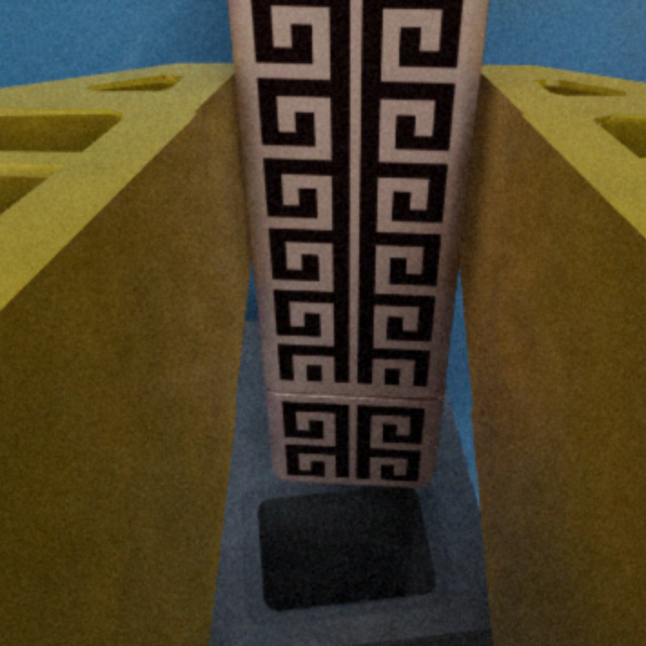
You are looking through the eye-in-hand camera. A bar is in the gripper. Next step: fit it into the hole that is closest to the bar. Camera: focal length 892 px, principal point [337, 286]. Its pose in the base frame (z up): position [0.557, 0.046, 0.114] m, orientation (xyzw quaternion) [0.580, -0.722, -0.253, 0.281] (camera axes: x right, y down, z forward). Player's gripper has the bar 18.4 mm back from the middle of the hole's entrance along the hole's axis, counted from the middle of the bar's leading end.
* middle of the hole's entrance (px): [344, 544]
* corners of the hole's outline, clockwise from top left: [257, 499], [415, 483], [439, 592], [264, 612]
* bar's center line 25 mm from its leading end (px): [354, 291]
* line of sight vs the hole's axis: 30°
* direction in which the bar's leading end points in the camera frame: [0.01, 0.73, 0.68]
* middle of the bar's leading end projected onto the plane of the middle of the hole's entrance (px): [350, 528]
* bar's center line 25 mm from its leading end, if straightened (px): [358, 294]
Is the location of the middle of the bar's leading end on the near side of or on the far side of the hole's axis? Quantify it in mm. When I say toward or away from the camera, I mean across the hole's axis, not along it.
2.3 mm to the far side
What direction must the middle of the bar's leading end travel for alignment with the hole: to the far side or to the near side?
near side
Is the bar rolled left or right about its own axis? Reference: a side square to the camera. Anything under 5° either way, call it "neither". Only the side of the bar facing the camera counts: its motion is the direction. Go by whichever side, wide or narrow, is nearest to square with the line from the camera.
neither
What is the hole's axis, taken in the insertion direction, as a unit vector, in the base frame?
[-0.98, 0.18, 0.00]
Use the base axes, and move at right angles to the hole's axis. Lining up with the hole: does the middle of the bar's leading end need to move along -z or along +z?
+z
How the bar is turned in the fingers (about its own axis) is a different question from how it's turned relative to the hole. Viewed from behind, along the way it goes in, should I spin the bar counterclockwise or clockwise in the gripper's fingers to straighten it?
counterclockwise
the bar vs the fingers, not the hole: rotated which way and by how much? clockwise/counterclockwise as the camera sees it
clockwise, 3°
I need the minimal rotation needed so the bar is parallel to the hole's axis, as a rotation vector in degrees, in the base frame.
[0, -1, -1]
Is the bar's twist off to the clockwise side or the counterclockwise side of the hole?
clockwise
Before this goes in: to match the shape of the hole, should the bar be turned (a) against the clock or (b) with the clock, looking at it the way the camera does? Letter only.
a
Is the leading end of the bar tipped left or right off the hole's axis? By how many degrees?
1° right
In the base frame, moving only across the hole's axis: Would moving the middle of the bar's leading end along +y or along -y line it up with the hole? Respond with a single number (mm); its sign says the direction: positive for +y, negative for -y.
1.1
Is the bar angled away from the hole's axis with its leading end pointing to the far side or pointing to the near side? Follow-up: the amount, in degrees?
1° to the near side
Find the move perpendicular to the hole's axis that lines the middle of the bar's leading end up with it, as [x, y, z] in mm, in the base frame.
[0.2, 1.1, 2.2]
